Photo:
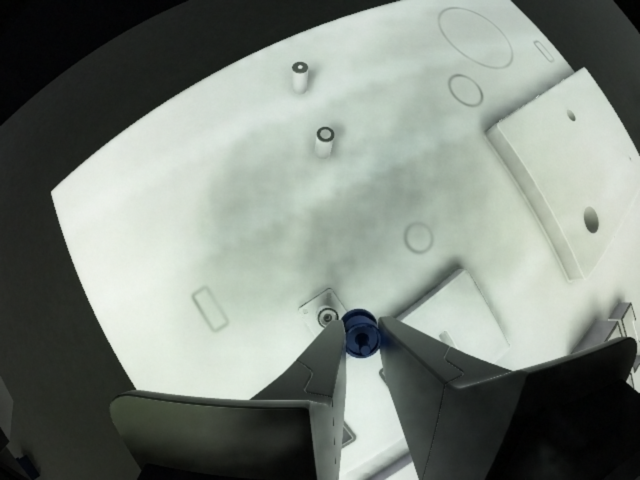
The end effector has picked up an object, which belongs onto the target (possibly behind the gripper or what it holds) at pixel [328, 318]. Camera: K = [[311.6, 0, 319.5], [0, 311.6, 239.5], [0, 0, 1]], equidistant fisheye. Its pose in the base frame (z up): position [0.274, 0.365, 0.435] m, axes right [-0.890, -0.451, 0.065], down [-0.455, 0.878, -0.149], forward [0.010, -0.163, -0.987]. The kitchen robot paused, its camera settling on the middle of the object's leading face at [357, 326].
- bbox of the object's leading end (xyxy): [338, 308, 376, 343]
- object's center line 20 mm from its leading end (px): [364, 347]
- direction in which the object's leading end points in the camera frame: [0.01, -0.08, 1.00]
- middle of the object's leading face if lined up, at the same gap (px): [329, 319]

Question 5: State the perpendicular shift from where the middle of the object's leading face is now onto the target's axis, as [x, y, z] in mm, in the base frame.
[10.8, 2.5, 0.0]

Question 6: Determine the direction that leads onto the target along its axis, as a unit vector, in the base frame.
[0.00, 0.00, -1.00]

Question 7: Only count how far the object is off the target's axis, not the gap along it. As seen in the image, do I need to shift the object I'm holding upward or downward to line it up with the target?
upward

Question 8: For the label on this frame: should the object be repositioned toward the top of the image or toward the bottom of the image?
Top

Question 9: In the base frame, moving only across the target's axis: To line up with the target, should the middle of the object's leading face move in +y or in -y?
+y

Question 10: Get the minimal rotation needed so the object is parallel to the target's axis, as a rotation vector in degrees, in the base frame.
[14, 2, 0]

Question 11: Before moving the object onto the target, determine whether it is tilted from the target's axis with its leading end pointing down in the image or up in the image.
up
